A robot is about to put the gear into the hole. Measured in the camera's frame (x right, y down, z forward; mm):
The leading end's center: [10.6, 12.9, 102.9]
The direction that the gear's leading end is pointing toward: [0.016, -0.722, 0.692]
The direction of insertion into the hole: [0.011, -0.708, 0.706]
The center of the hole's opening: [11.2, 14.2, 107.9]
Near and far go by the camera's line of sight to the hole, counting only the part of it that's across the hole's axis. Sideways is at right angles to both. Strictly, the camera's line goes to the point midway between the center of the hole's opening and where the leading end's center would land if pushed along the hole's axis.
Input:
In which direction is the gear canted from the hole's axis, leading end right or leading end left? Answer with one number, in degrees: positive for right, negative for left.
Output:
0
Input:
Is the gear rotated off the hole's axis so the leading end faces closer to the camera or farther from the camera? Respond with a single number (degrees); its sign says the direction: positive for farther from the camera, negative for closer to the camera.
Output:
-1
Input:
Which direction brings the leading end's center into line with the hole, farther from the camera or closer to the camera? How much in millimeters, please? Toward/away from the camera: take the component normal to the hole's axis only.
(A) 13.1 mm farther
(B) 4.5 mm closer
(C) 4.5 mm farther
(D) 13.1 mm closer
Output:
C
